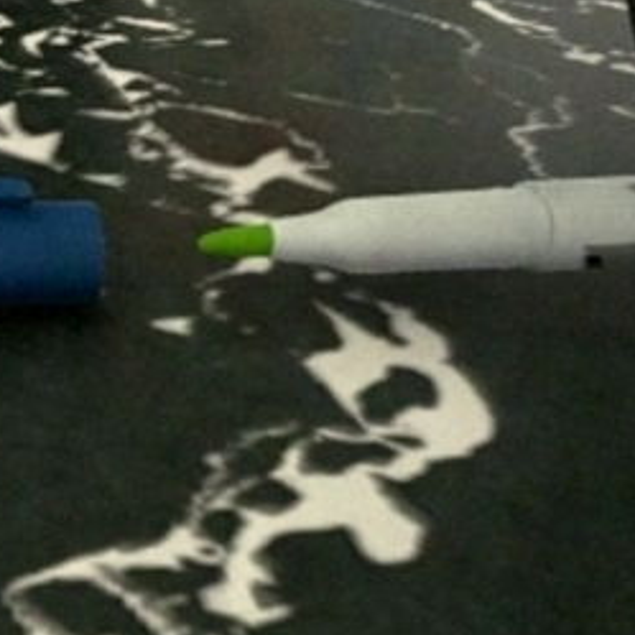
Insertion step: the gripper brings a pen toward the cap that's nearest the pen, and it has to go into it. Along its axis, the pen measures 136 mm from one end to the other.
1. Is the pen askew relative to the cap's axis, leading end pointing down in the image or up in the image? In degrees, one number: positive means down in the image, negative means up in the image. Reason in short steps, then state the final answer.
Leading end at (198, 244)
30 mm back along its center line: (465, 229)
If it were straight, that would be at (465, 237)
The difference has a component of 7.4 px up in the image
At about 9.18 px/mm, that's 7.4 / 9.18 = 0.8 mm
Its back end leans asin(0.8 / 30) = 2° that way, so its leading end points down in the image
Answer: 2

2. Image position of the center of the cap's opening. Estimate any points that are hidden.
(92, 251)

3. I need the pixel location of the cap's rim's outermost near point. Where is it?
(102, 250)

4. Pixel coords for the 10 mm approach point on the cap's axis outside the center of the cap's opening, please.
(182, 248)

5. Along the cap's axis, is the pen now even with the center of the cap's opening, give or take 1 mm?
no

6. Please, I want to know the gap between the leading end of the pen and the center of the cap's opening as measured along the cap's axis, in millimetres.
10.8

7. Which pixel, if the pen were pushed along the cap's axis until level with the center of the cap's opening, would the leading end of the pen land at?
(99, 246)
